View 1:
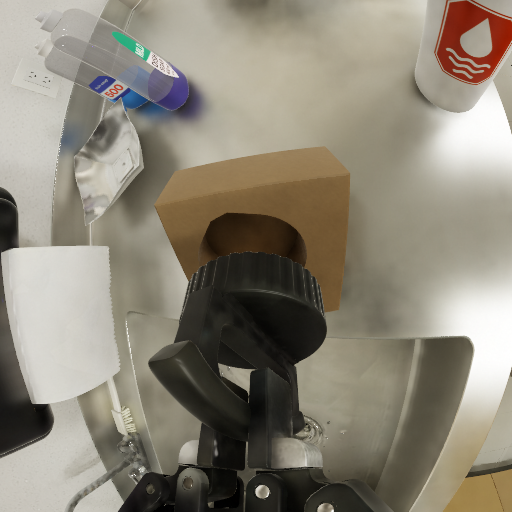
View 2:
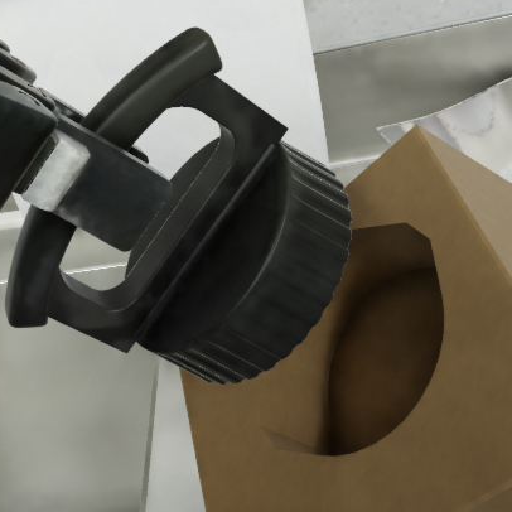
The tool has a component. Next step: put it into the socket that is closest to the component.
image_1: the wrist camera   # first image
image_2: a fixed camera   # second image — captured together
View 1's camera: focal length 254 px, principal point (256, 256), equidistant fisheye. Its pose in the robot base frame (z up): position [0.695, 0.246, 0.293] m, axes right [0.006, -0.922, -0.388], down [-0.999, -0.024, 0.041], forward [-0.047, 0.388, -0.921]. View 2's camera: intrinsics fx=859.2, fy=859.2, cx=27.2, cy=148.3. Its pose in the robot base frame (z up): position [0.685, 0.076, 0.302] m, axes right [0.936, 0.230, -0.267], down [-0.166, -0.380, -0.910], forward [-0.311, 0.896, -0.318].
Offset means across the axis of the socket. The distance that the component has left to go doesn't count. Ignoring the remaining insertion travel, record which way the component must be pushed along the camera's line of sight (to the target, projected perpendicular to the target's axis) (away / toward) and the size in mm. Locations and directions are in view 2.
Away, 6.1 mm

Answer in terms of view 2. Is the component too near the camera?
Yes

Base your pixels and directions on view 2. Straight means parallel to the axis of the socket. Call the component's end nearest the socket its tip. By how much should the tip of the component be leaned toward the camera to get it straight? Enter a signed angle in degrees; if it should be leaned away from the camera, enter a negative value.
-2.6°

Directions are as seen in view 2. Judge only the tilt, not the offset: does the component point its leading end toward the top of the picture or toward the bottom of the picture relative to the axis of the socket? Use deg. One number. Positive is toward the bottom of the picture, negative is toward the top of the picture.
3.1

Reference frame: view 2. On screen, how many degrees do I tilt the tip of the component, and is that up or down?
3.1°, up

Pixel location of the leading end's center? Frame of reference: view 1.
(253, 303)

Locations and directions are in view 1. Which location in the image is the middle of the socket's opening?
(253, 261)

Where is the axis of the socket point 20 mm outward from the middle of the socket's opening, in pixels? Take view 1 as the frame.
(254, 283)

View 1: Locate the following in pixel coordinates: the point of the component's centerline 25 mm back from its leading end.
(251, 346)

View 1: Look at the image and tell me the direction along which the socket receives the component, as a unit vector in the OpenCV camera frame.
[-0.03, -0.65, 0.76]

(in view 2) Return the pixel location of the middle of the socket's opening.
(340, 337)

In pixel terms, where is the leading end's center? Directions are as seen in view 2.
(256, 268)

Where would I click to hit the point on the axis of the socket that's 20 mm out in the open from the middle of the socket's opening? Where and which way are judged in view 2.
(292, 314)

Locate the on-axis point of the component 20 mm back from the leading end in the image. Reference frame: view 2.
(201, 237)

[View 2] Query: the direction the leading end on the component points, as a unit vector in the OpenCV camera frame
[0.83, 0.47, 0.30]

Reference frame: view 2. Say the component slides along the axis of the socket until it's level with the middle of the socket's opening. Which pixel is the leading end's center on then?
(364, 321)

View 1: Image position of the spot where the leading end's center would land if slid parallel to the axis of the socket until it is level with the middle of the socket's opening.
(251, 249)
